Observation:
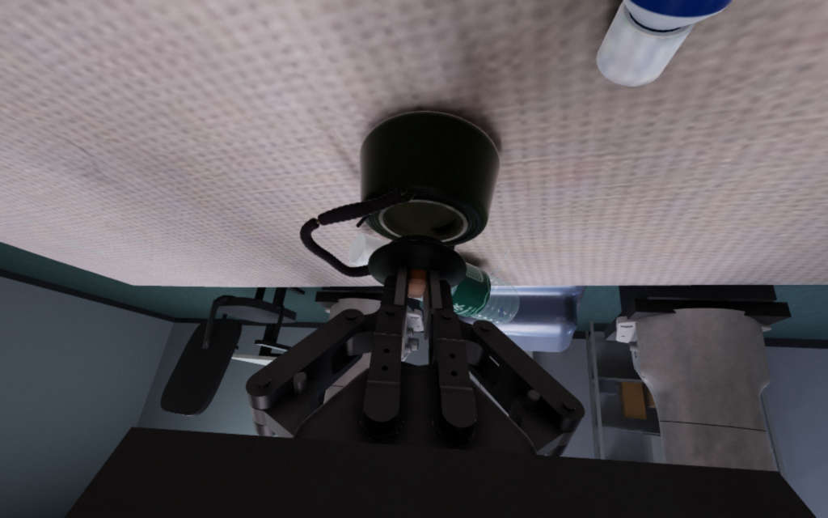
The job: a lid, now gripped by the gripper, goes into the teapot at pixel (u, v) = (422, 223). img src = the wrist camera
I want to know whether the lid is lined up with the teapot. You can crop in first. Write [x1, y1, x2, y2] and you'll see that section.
[330, 170, 490, 330]
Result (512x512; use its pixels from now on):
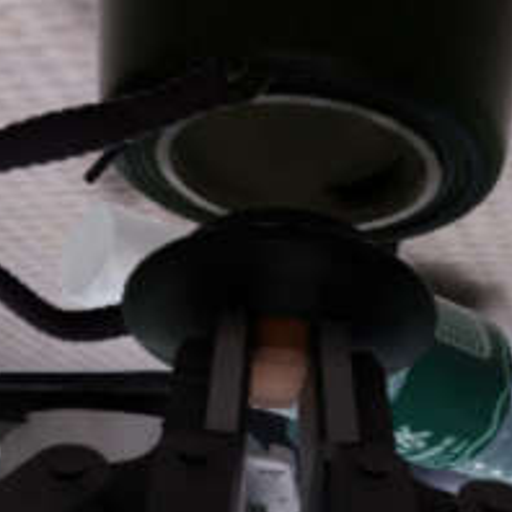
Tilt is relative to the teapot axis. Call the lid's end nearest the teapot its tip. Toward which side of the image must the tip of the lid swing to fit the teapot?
Right
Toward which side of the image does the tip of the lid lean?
Left
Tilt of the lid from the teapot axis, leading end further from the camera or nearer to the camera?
further
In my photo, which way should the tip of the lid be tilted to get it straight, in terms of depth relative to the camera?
Toward the camera
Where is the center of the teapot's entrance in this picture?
x=297, y=172
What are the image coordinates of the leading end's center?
x=282, y=267
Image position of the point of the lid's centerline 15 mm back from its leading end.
x=278, y=332
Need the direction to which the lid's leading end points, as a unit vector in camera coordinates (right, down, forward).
[0.06, -0.85, 0.53]
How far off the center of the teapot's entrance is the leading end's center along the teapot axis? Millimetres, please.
21.8 mm
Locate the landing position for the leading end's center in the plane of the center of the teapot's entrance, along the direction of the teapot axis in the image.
x=292, y=171
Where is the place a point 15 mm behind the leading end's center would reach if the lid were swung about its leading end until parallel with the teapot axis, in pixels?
x=274, y=337
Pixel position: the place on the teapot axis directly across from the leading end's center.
x=287, y=268
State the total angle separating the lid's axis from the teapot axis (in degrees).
10
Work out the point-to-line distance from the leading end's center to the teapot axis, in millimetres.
1.0
